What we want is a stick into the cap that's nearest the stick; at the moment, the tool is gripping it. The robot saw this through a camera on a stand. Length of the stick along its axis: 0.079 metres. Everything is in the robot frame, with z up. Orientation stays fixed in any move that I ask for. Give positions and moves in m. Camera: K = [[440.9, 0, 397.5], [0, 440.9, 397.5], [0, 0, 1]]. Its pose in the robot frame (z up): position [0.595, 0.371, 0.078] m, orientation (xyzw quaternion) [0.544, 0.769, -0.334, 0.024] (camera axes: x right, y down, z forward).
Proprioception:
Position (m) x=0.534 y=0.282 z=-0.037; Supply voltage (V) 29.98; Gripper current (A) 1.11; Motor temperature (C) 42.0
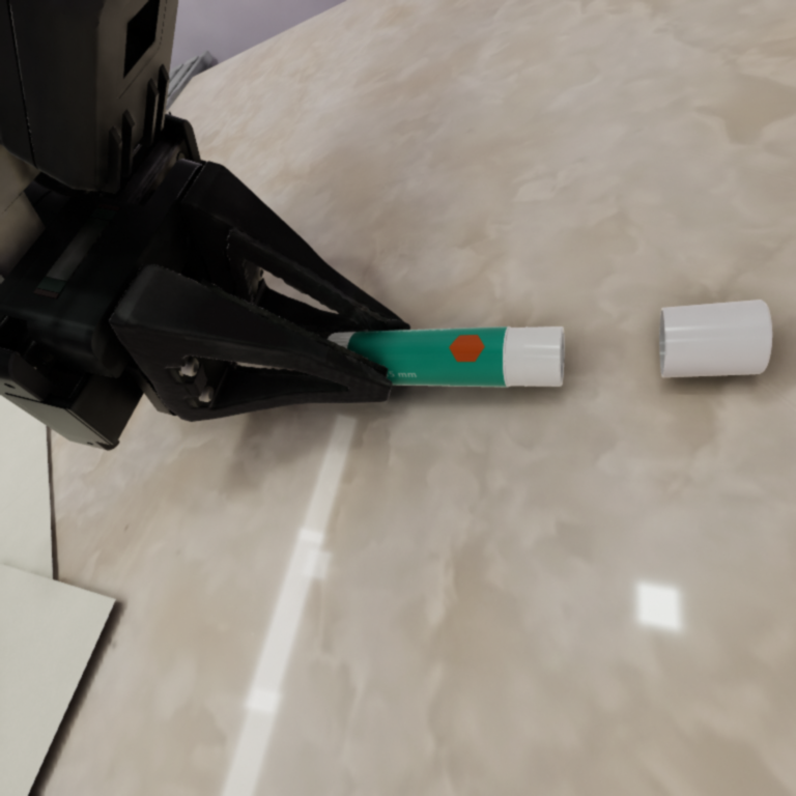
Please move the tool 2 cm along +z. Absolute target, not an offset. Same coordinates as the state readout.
x=0.534 y=0.282 z=-0.017
